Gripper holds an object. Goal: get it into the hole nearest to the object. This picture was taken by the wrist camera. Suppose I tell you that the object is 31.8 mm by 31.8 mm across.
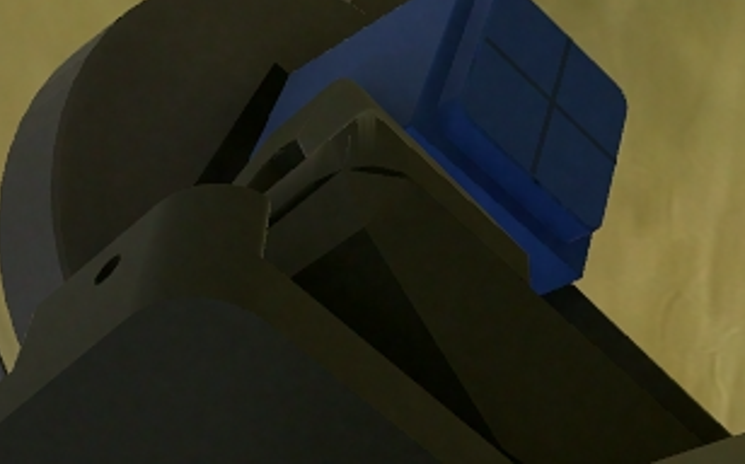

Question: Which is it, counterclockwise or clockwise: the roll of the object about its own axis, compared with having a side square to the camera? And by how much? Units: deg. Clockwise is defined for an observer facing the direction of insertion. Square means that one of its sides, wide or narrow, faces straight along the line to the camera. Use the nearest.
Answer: 31° counterclockwise

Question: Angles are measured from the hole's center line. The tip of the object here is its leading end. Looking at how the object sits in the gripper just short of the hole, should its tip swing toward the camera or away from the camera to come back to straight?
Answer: Its tip should swing 5° away from the camera.

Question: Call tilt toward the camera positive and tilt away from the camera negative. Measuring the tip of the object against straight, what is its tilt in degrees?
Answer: +5°

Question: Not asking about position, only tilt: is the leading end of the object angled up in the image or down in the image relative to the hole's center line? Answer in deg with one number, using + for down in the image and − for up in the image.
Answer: 0

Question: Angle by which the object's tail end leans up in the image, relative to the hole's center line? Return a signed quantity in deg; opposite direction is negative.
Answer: 0

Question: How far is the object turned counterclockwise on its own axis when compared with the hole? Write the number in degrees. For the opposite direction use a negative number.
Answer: 4

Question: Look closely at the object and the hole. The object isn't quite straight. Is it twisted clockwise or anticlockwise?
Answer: anticlockwise
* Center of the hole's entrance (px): [312, 225]
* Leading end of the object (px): [334, 215]
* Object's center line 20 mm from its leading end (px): [428, 166]
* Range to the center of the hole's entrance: 22.4 cm
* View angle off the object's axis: 46°
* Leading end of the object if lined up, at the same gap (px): [335, 213]
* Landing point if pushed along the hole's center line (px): [311, 227]
